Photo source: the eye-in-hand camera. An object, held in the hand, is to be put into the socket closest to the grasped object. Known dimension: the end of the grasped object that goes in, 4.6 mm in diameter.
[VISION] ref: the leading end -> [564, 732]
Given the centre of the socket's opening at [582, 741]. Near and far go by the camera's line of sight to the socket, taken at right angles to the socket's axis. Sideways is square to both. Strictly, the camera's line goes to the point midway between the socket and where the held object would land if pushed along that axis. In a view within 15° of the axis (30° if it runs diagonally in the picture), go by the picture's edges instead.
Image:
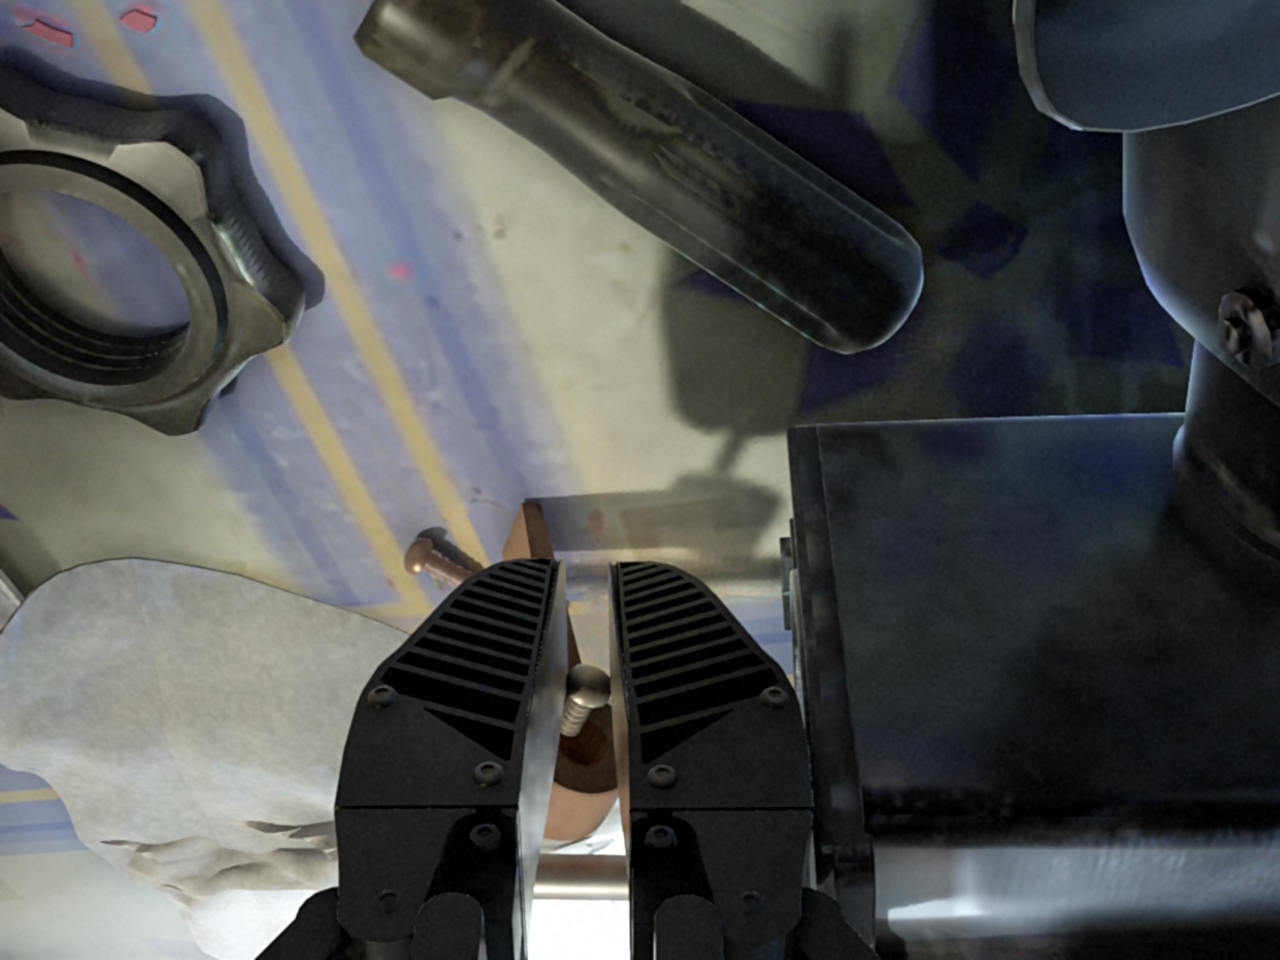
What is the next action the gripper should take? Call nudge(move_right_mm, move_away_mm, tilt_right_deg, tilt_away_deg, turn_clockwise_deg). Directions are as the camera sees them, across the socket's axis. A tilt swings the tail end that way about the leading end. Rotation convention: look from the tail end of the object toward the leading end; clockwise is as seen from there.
nudge(3.5, 1.8, 1, -4, 0)
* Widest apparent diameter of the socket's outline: 55 px
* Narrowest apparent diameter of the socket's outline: 44 px
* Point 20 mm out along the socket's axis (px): [619, 675]
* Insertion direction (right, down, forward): [-0.33, 0.68, 0.65]
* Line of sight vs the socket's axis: 37.8 degrees
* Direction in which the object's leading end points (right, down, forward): [-0.35, 0.72, 0.60]
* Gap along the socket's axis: 2.1 mm
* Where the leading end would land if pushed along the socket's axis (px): [561, 739]
